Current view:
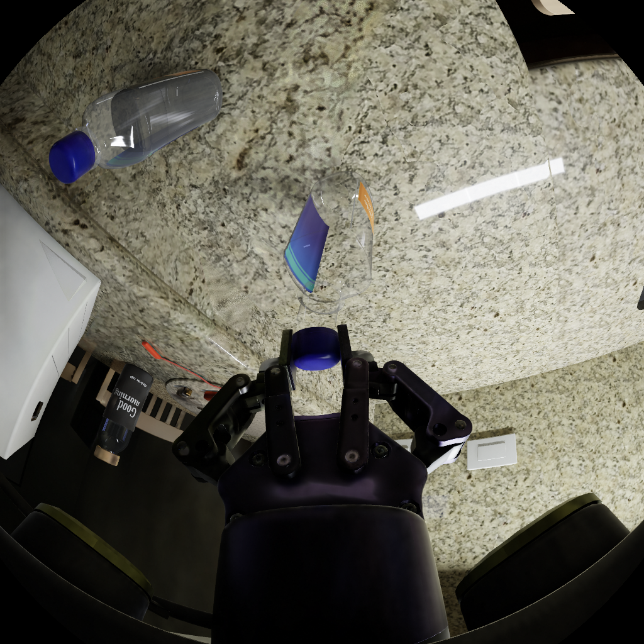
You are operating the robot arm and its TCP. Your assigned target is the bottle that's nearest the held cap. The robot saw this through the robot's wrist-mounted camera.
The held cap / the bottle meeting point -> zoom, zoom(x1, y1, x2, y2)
zoom(260, 280, 380, 400)
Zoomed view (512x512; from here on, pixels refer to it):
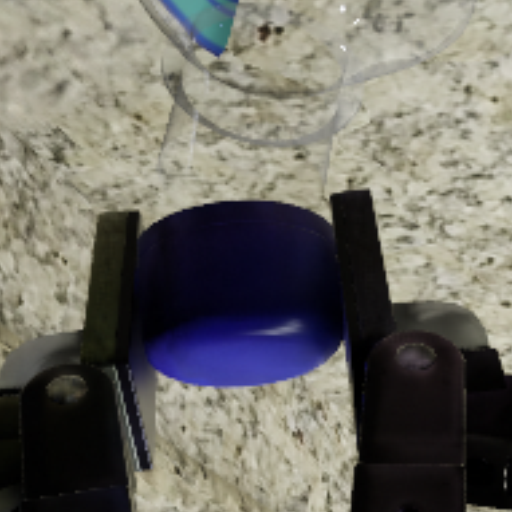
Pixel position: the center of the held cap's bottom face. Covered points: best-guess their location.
(234, 243)
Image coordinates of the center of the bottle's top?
(259, 89)
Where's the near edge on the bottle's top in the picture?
(273, 25)
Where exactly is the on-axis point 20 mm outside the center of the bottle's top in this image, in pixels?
(238, 189)
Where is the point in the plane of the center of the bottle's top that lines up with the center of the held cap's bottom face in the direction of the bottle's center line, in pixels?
(260, 125)
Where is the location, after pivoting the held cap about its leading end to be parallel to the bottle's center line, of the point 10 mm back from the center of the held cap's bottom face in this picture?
(223, 298)
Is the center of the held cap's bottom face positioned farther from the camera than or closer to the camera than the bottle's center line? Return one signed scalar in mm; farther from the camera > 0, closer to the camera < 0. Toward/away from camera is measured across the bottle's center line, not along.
8.8
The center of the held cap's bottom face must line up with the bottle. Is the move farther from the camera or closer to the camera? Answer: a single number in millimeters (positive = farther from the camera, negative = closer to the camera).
-8.8
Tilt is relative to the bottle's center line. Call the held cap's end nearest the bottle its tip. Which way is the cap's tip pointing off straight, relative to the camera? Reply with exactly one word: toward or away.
toward
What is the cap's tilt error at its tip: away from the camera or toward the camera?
The tip is off by 7° toward the camera.
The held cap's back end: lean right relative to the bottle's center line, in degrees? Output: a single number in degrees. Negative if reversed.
15
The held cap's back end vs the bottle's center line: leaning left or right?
right
